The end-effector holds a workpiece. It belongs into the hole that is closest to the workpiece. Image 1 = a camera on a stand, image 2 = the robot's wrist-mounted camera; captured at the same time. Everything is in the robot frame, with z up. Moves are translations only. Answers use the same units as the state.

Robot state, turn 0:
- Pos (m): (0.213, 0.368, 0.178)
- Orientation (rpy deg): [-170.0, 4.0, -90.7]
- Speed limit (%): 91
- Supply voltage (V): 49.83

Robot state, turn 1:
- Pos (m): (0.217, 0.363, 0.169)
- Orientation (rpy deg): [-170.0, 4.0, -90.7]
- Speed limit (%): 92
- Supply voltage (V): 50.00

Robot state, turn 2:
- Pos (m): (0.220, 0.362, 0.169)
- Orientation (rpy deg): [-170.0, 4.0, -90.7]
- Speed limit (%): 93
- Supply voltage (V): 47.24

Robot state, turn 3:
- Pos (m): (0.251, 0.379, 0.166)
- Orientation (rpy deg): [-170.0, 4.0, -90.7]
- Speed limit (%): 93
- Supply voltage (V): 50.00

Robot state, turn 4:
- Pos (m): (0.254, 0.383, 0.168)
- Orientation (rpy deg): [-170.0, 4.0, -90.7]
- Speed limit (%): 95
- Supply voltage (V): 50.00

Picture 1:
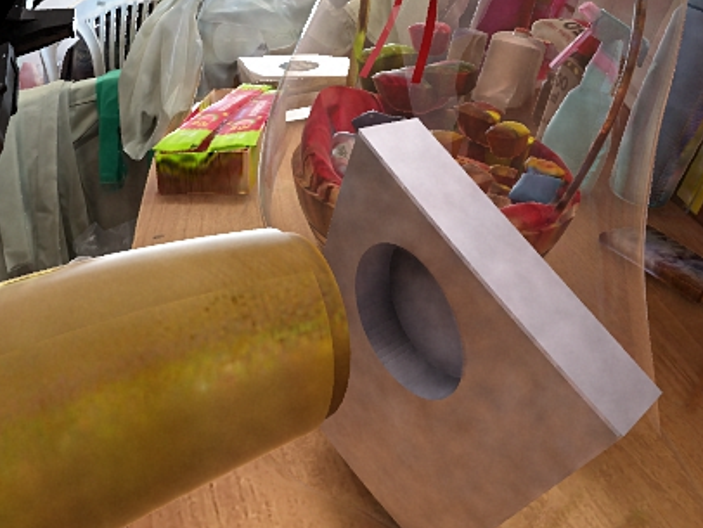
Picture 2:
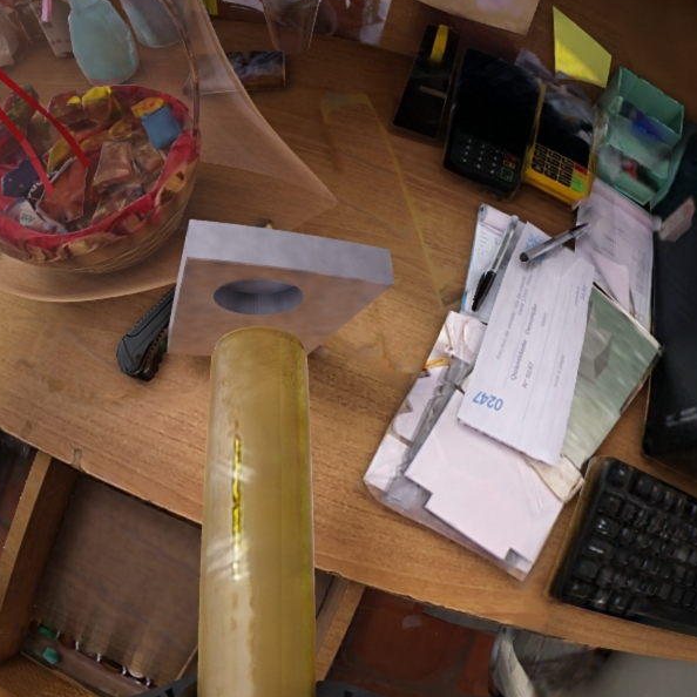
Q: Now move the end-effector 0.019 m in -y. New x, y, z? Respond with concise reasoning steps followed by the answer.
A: Now at (0.254, 0.383, 0.168)
Move by (0.000, -0.019, 0.000)
x: 0.254 + 0.000 = 0.254
y: 0.383 - 0.019 = 0.364
z: 0.168 + 0.000 = 0.168
Answer: (0.254, 0.364, 0.168)
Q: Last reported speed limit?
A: 95%
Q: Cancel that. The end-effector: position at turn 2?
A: (0.220, 0.362, 0.169)
